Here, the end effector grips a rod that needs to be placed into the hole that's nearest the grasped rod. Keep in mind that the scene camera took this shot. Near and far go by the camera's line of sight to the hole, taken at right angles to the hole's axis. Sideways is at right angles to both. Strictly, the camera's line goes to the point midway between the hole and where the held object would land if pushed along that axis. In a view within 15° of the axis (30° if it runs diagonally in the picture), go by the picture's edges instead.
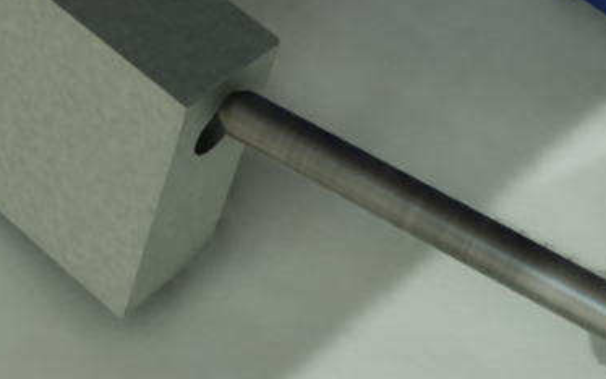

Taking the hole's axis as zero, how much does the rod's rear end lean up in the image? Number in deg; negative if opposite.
9.8
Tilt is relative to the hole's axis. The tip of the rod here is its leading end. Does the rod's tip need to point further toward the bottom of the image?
No
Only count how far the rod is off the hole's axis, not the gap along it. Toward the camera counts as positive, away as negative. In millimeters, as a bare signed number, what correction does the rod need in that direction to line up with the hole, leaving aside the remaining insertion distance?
-4.9
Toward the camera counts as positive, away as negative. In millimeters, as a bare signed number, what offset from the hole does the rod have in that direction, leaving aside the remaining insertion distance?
4.9
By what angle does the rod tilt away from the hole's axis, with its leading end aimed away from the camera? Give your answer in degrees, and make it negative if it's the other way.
-5.1
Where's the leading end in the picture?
(224, 105)
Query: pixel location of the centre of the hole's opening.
(217, 128)
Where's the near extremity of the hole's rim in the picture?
(208, 121)
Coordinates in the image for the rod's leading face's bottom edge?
(213, 125)
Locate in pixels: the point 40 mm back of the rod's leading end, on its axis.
(530, 269)
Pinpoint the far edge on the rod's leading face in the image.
(228, 108)
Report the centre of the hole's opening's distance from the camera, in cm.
18.3 cm
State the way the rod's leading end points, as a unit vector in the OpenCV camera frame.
[-0.86, -0.43, 0.26]
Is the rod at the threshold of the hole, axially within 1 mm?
Yes
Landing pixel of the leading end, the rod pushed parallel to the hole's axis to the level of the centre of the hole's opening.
(221, 102)
